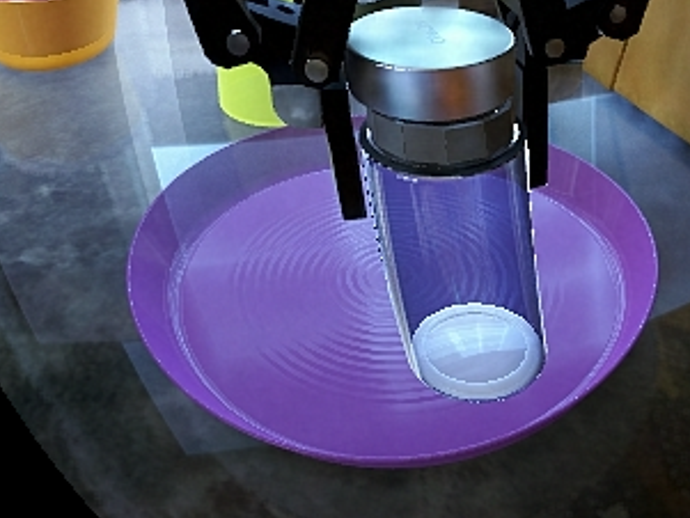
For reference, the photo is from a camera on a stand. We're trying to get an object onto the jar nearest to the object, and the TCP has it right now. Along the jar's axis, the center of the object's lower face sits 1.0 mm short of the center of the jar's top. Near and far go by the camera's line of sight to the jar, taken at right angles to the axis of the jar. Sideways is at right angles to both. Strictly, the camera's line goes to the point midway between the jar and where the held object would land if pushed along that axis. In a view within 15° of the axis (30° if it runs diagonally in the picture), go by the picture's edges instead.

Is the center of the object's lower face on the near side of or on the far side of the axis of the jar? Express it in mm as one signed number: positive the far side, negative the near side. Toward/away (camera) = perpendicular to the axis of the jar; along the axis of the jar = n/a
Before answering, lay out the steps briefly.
Bottom at (431, 80), jar at (439, 94)
Gap along the axis ≈ 1.0 mm
Pushed straight on, it lands at (431, 84)
Its miss has a component of 9.6 px to the far side
Scale that way ≈ 1.65 px/mm
Offset = 9.6 / 1.65 = 5.8 mm
=> 5.8
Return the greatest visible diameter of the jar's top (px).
148 px
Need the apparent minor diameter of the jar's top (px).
63 px
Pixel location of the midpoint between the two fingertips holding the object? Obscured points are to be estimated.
(438, 194)
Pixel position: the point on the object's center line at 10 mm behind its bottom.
(429, 43)
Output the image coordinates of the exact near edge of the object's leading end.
(433, 121)
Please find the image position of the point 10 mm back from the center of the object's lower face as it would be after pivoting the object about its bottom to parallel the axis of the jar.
(429, 43)
